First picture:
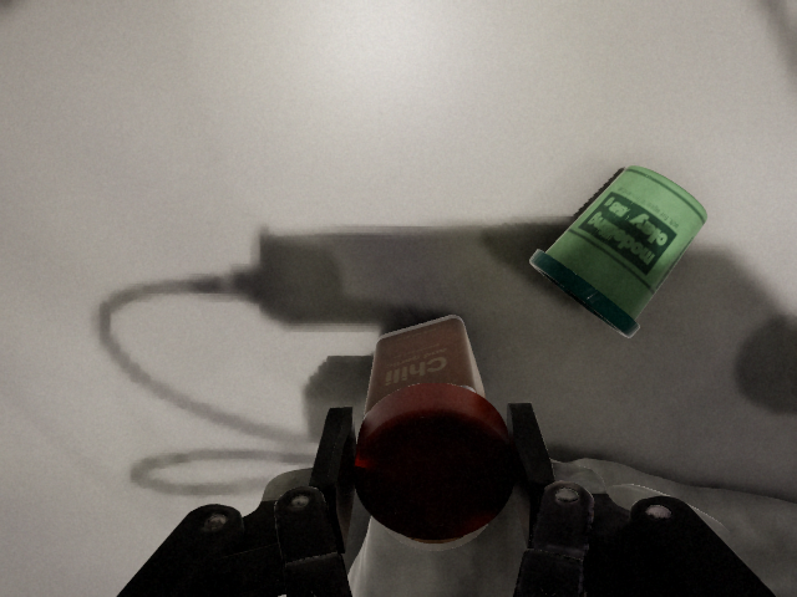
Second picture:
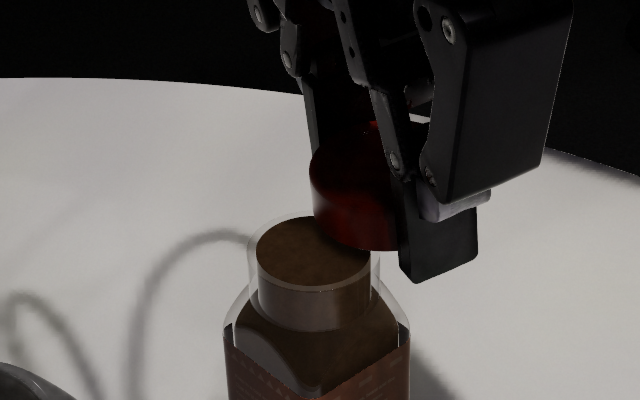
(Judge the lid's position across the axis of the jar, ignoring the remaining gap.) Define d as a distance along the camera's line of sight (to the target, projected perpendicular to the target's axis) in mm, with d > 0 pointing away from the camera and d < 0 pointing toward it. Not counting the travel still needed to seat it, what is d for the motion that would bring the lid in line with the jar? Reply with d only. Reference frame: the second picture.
-11.2
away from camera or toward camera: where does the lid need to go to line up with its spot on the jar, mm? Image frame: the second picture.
toward camera, 11.2 mm
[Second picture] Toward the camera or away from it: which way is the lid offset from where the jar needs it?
Away
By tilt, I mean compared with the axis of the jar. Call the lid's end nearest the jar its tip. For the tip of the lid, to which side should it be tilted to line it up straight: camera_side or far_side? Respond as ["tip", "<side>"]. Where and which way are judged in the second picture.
["tip", "camera_side"]
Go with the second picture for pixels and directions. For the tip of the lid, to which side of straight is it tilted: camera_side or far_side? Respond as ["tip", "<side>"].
["tip", "far_side"]
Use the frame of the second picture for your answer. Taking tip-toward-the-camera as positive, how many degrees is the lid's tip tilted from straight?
-2 degrees
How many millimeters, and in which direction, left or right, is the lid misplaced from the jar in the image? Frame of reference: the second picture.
21.9 mm, right
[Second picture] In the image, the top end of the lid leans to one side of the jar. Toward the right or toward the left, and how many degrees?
Toward the left, 4°
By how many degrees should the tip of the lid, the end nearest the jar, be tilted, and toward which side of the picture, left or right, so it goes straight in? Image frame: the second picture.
4° to the left
